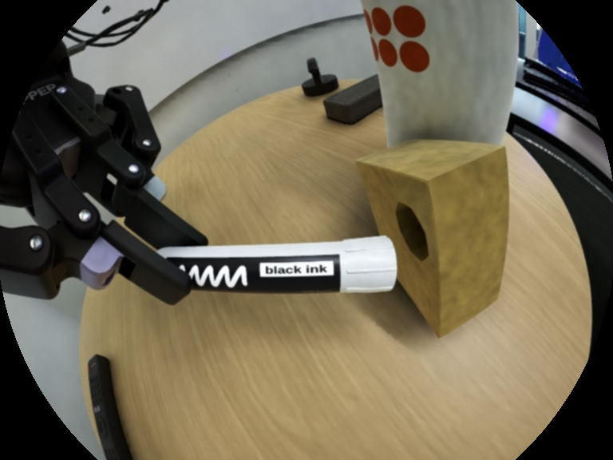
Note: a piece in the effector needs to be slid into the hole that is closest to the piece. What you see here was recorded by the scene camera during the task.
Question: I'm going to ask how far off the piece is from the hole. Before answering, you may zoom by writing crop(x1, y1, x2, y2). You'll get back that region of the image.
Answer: crop(200, 130, 500, 430)
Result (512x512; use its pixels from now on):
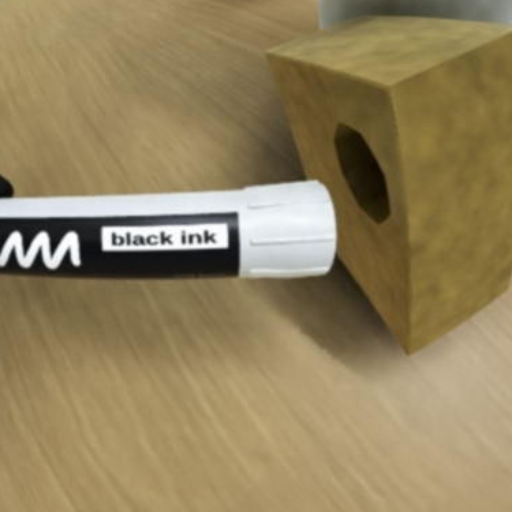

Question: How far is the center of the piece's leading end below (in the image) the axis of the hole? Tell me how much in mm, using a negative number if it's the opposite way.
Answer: 6.8

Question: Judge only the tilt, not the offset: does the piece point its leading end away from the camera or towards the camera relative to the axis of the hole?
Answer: away

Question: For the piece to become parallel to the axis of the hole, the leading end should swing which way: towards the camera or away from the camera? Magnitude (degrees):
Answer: towards, 6 degrees

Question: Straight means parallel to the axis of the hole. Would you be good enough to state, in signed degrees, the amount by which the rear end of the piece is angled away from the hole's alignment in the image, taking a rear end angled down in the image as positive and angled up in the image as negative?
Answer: -20°

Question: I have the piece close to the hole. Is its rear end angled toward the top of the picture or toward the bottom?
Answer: Top

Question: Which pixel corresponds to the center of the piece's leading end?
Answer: (321, 228)

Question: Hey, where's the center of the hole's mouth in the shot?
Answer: (360, 174)

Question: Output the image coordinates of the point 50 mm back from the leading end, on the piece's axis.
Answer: (80, 237)

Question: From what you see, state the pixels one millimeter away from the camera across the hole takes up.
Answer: 1.6

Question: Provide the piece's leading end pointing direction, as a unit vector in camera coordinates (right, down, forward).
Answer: [1.00, -0.04, -0.07]

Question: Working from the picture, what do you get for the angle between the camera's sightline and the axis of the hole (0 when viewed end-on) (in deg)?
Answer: 70 degrees

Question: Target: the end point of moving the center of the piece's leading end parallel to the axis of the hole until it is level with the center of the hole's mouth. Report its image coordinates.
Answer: (374, 202)
